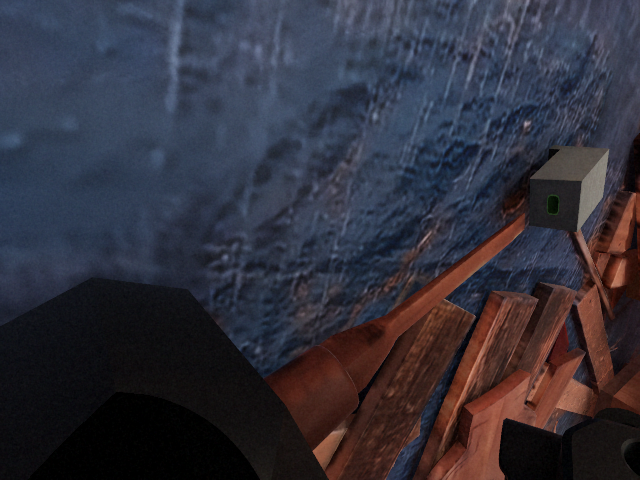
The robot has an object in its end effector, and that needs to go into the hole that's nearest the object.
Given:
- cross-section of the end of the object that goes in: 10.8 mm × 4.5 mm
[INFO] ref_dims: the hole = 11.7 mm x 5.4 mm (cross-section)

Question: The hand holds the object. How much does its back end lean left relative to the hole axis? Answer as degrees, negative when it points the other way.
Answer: 7
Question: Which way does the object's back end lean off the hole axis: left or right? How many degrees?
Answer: Left, 7°
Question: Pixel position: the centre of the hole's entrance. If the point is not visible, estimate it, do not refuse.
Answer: (553, 204)
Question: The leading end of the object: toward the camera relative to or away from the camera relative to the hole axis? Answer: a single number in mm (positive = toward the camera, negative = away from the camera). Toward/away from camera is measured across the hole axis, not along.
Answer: 4.2
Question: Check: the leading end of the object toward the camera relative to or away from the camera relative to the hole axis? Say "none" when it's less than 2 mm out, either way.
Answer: Toward
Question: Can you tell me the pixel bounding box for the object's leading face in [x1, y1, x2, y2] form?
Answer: [522, 212, 525, 229]
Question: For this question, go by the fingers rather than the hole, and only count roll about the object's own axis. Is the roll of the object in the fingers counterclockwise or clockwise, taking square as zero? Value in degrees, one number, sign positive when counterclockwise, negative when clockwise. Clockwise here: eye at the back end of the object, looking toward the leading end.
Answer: 0
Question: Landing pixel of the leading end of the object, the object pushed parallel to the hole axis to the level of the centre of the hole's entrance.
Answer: (548, 194)
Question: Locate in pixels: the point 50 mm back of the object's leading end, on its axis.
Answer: (465, 266)
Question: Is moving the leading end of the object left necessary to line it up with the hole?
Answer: No
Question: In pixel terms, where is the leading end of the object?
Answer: (524, 221)
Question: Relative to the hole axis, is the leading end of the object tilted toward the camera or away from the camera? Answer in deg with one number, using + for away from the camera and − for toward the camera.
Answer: -5
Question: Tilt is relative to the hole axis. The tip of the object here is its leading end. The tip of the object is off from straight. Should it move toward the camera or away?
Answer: away
